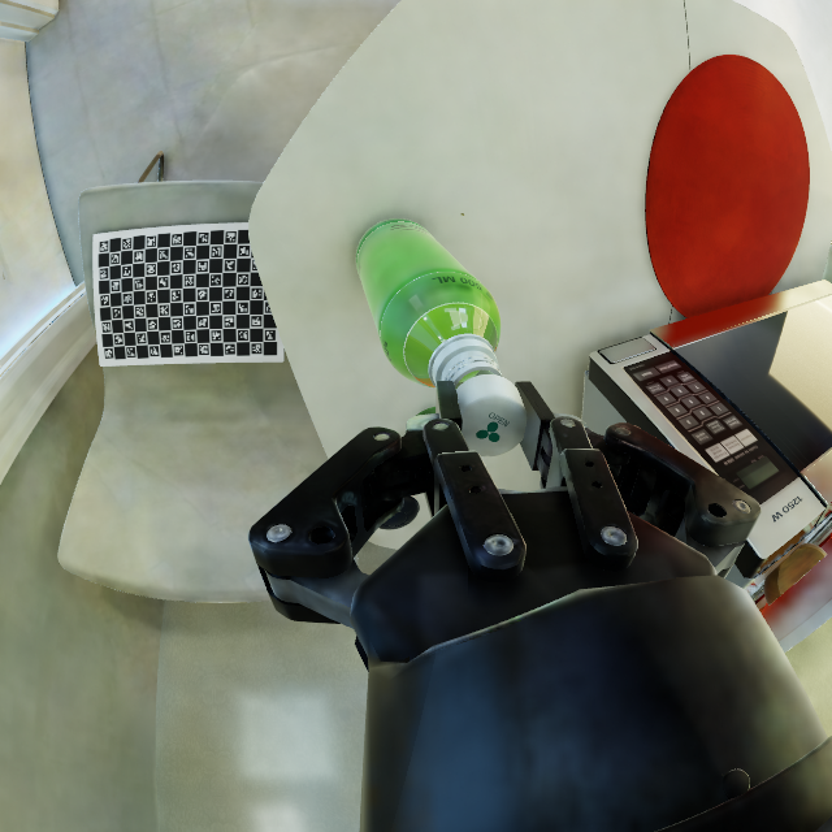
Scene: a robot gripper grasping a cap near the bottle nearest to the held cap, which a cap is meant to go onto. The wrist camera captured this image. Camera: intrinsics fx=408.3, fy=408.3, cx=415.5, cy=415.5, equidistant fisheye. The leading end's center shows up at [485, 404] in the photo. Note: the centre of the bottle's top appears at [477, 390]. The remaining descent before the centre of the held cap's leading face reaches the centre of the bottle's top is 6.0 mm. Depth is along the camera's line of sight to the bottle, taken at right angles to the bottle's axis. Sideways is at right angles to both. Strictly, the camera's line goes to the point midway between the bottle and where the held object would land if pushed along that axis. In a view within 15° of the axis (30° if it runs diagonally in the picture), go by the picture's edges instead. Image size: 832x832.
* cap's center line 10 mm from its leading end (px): [488, 417]
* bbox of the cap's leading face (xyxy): [449, 372, 519, 433]
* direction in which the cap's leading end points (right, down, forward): [0.00, -0.55, 0.83]
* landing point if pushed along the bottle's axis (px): [480, 396]
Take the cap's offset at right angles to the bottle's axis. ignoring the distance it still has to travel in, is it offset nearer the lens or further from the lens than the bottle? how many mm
further from the lens, 3.5 mm
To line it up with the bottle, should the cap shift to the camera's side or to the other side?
the camera's side
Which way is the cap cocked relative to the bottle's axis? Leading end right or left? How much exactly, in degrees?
8 deg right
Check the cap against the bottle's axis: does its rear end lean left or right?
left
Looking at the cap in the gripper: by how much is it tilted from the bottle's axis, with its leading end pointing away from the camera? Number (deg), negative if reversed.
11
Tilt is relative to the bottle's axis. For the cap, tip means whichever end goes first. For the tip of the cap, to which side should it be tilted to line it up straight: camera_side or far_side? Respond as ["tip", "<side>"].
["tip", "camera_side"]
